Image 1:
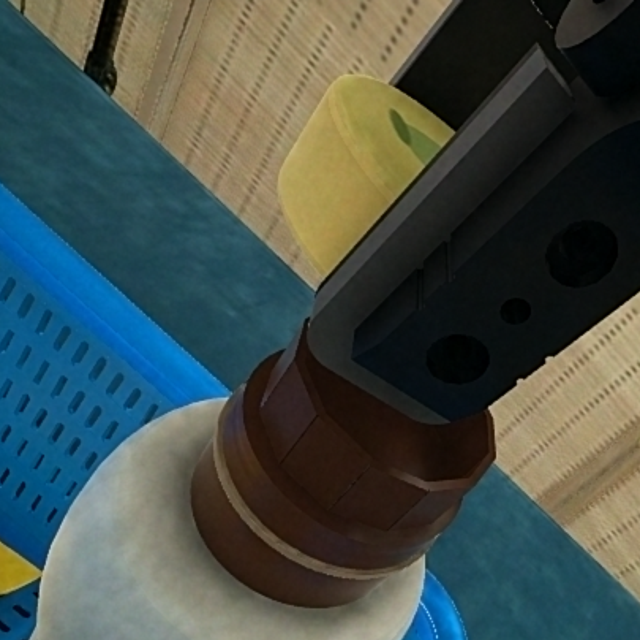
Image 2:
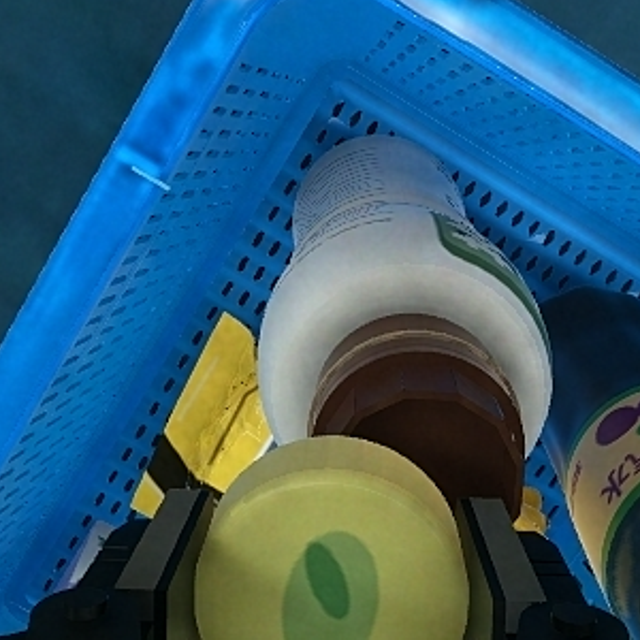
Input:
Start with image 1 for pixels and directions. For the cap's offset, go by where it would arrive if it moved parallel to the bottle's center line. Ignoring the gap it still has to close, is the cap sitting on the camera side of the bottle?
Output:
No
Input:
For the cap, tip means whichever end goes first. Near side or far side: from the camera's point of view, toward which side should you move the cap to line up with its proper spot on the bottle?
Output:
Near side
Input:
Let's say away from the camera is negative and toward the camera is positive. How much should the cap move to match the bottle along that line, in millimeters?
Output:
+11 mm
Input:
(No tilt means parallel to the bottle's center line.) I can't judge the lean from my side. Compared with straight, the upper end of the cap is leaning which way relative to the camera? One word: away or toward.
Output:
away
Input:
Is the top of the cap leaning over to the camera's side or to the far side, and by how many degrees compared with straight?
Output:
To the far side, 2.4 degrees.
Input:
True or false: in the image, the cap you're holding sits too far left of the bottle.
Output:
True
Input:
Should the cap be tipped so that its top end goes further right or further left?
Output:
left
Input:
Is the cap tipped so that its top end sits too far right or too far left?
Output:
right
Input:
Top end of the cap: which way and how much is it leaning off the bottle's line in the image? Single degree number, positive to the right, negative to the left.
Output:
2.7°
